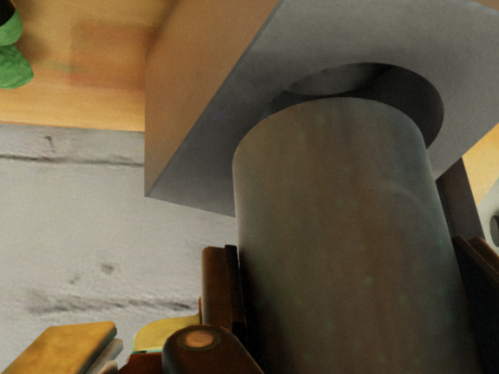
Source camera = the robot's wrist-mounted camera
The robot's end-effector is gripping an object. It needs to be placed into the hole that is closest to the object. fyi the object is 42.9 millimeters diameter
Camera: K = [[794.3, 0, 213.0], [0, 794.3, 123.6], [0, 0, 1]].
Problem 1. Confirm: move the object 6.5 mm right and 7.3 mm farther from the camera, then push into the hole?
Yes. It's already straight, so go ahead.
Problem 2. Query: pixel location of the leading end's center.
[327, 160]
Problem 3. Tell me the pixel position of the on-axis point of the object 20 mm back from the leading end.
[340, 236]
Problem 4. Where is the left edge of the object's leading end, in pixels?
[234, 176]
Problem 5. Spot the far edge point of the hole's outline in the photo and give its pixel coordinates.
[359, 182]
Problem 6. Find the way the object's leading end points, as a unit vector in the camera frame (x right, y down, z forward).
[-0.04, -0.77, 0.64]
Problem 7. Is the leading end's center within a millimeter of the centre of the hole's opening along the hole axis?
No
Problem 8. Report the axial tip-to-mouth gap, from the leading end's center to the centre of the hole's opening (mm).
13.5
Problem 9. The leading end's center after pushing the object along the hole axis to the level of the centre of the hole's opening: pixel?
[318, 115]
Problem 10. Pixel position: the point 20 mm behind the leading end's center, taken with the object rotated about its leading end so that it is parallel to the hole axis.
[341, 235]
